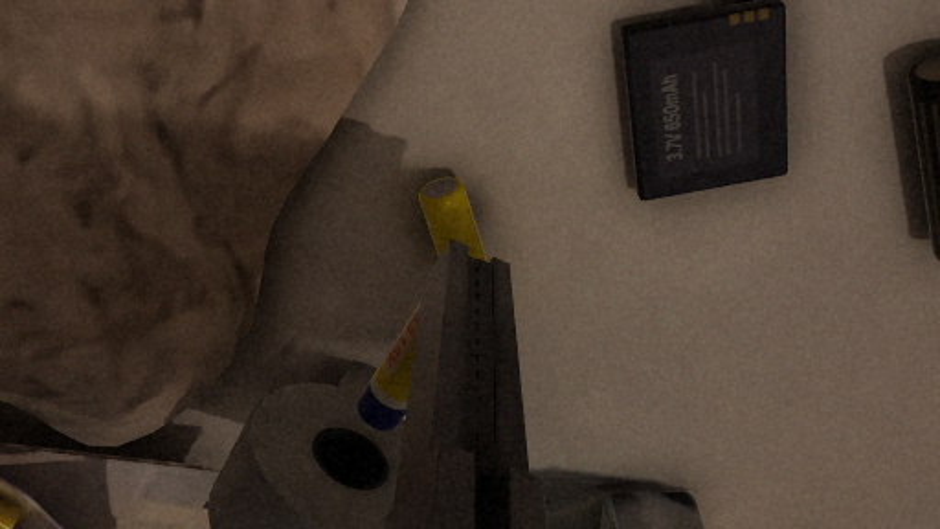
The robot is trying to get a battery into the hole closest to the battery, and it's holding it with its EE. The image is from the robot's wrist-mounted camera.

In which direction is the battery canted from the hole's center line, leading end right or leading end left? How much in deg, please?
Left, 2 deg

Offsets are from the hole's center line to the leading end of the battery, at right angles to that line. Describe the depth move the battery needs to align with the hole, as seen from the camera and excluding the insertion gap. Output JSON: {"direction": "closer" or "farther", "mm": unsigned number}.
{"direction": "closer", "mm": 2.0}

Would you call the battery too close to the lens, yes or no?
No

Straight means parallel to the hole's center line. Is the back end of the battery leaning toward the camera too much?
Yes
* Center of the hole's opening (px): (351, 458)
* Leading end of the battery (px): (374, 418)
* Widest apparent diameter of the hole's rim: 73 px
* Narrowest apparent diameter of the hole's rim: 46 px
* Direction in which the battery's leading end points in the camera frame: [-0.47, 0.72, 0.51]
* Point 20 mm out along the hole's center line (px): (390, 393)
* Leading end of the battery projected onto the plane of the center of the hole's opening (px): (353, 452)
